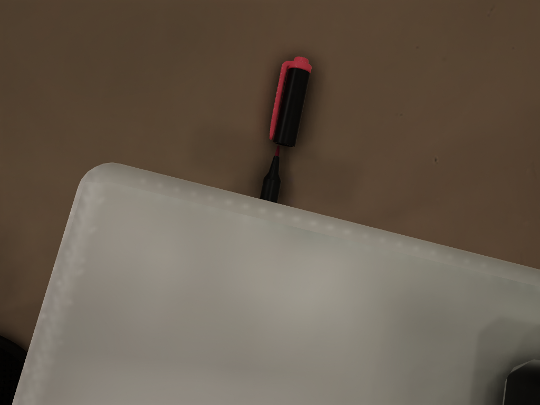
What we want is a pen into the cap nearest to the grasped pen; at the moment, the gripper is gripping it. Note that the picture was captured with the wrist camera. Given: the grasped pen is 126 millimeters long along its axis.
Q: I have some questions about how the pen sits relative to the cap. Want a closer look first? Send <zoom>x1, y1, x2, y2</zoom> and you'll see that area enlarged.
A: <zoom>230, 110, 330, 210</zoom>
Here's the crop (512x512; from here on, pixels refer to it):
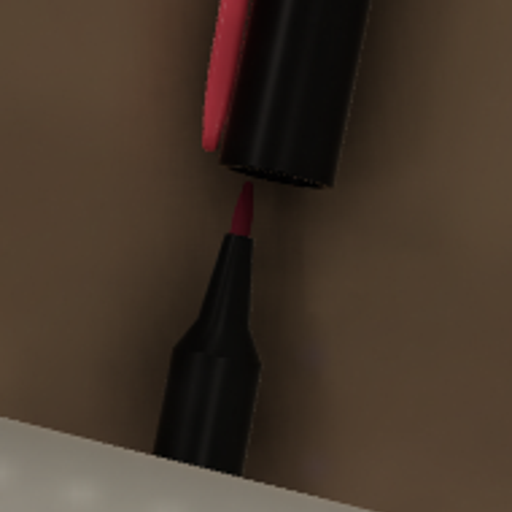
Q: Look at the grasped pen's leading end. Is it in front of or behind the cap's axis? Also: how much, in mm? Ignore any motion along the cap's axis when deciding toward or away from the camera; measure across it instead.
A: Hard to tell from this view: probably between 6.0 mm in front and 6.0 mm behind. I'd look again from closer, or from another side.
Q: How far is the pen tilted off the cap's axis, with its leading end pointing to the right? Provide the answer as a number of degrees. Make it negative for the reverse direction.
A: -1
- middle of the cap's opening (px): x=275, y=177
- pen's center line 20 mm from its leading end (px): x=208, y=402
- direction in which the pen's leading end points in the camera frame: [0.18, -0.98, -0.05]
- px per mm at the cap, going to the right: 11.3
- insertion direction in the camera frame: [0.20, -0.98, -0.06]
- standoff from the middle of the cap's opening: 0.6 mm
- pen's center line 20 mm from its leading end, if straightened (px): x=203, y=401
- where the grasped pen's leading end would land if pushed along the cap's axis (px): x=250, y=174
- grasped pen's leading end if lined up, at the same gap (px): x=274, y=184
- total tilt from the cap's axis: 1°
